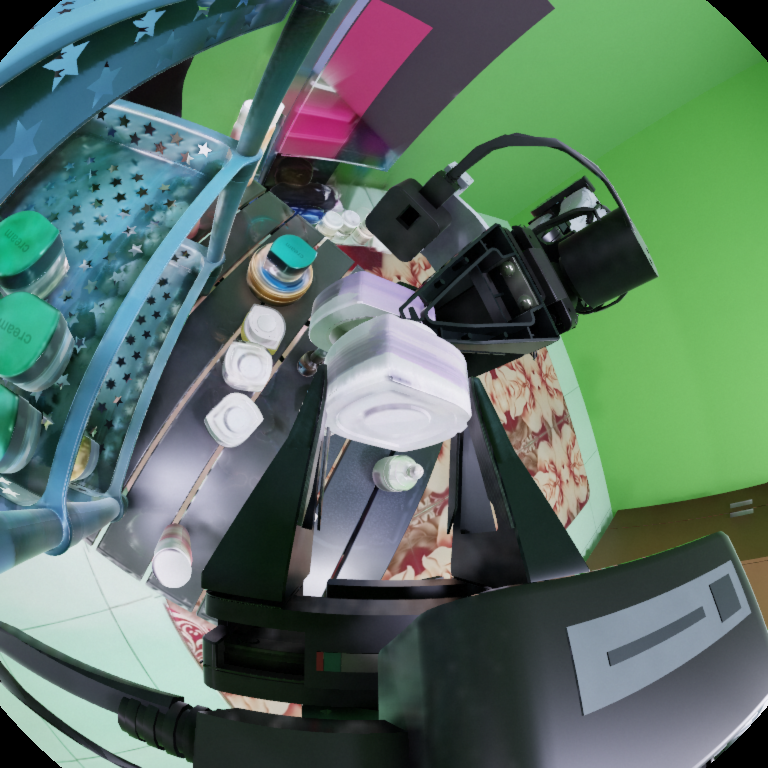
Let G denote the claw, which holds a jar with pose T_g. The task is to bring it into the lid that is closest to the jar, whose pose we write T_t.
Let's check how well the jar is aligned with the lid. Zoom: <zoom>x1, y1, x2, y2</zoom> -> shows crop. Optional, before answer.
<zoom>320, 260, 550, 490</zoom>
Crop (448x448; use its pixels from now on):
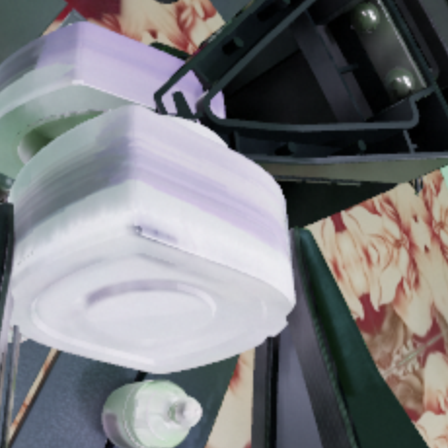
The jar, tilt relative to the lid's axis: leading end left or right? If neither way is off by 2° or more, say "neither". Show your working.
Leading end at (147, 171)
30 mm back along its center line: (149, 303)
If it were straight, that would be at (147, 314)
The difference has a component of 1.2 px right
At about 5.32 px/mm, that's 1.2 / 5.32 = 0.2 mm
Its tail end leans asin(0.2 / 30) = 0° that way
=> neither
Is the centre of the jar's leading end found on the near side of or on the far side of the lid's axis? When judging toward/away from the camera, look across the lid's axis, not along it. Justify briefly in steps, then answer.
Leading end at (147, 171), lid at (103, 156)
Gap along the axis ≈ 7.2 mm
Pushed straight in, it lands at (147, 140)
Its miss has a component of 16.9 px to the near side
Scale that way ≈ 2.02 px/mm
Offset = 16.9 / 2.02 = 8.4 mm
=> Near side
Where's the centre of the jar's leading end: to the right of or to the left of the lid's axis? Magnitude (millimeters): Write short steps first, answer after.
Leading end at (147, 171), lid at (103, 156)
Gap along the axis ≈ 7.2 mm
Pushed straight in, it lands at (147, 140)
Its miss has a component of 44.0 px right
Scale that way ≈ 4.63 px/mm
Offset = 44.0 / 4.63 = 9.5 mm
=> Right, 9.5 mm
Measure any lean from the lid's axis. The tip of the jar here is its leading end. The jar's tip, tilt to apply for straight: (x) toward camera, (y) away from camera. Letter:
x
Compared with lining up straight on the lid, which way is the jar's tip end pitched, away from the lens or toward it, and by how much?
Away from the lens, 13°
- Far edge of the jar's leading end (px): (144, 218)
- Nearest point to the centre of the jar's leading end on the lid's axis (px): (102, 186)
